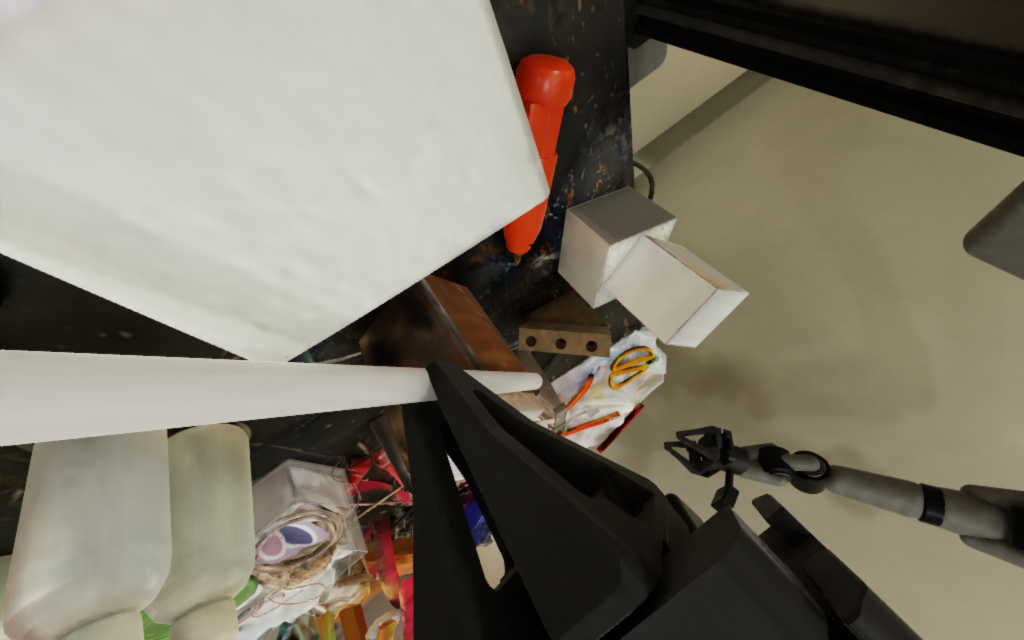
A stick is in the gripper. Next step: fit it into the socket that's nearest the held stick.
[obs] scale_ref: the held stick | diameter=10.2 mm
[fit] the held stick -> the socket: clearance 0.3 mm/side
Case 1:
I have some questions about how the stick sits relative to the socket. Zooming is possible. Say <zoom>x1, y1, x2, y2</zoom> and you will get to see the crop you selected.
<zoom>480, 320, 590, 430</zoom>
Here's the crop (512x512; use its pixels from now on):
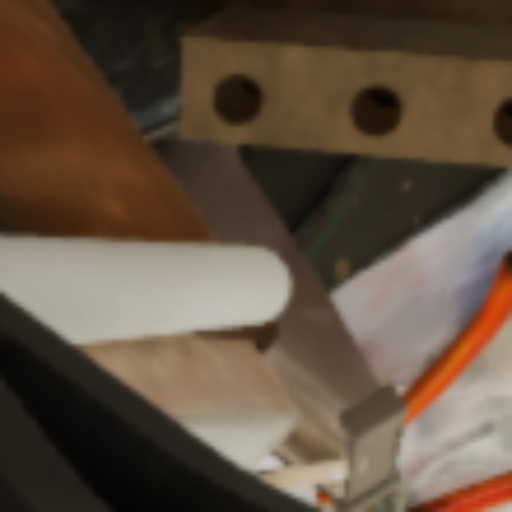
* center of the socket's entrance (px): (376, 111)
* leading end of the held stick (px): (255, 285)
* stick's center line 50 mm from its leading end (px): (121, 289)
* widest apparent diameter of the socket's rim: 53 px
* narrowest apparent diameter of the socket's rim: 50 px
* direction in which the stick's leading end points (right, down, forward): [0.34, 0.15, 0.93]

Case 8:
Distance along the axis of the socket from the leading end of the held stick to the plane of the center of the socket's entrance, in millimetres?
Unclear when looking along the axis: probably 108 to 145 mm. A side view would help.
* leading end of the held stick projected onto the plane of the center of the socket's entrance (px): (350, 114)
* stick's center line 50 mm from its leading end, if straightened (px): (186, 409)

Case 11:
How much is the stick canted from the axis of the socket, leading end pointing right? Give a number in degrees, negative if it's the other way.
+9

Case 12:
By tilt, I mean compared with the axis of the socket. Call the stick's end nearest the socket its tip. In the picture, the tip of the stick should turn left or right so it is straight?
left

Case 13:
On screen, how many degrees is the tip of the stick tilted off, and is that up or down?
14°, down

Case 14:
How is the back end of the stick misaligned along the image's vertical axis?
Tilted up

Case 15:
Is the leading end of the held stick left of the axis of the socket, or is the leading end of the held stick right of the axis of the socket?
left

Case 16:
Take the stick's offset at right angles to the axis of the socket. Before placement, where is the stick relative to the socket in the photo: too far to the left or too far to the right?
It's too far to the left.
